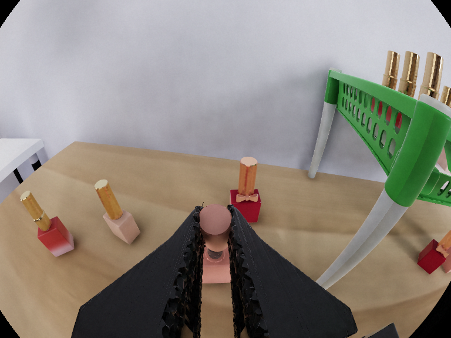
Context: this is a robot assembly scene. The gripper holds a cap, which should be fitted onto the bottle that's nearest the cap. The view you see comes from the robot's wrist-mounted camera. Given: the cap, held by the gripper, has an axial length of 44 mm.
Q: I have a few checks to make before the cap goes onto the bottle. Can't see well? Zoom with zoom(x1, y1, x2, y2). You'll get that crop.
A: zoom(150, 170, 250, 270)
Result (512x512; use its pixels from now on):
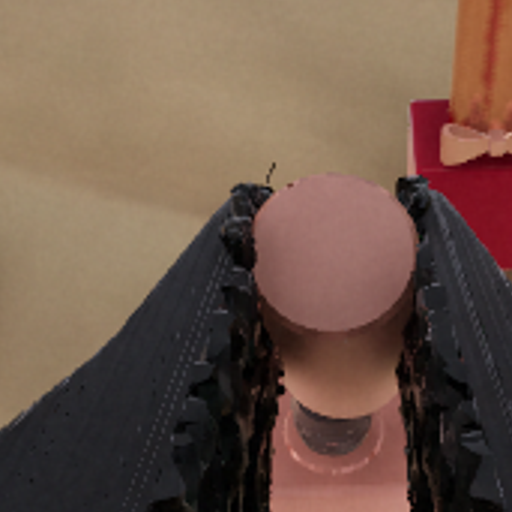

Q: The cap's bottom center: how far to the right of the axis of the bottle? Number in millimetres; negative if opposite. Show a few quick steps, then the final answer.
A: Bottom at [343, 353], bottle at [331, 392]
Gap along the axis ≈ 10.4 mm
Pushed straight on, it lands at [345, 394]
Its miss has a component of 14.4 px right
Scale that way ≈ 7.25 px/mm
Offset = 14.4 / 7.25 = 2.0 mm
Answer: 2.0

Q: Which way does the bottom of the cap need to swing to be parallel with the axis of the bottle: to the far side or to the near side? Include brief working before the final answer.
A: Bottom at [343, 353]
30 mm back along its center line: [336, 293]
If it were straight, that would be at [337, 197]
The difference has a component of 82.5 px to the near side
At about 7.39 px/mm, that's 82.5 / 7.39 = 11.2 mm
Its upper end leans asin(11.2 / 30) = 22° that way, so its bottom points to the far side
Answer: near side

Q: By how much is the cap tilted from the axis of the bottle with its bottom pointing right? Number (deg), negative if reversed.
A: 1
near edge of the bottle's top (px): [332, 424]
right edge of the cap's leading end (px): [410, 349]
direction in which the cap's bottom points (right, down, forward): [-0.02, 0.55, 0.83]
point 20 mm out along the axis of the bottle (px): [325, 309]
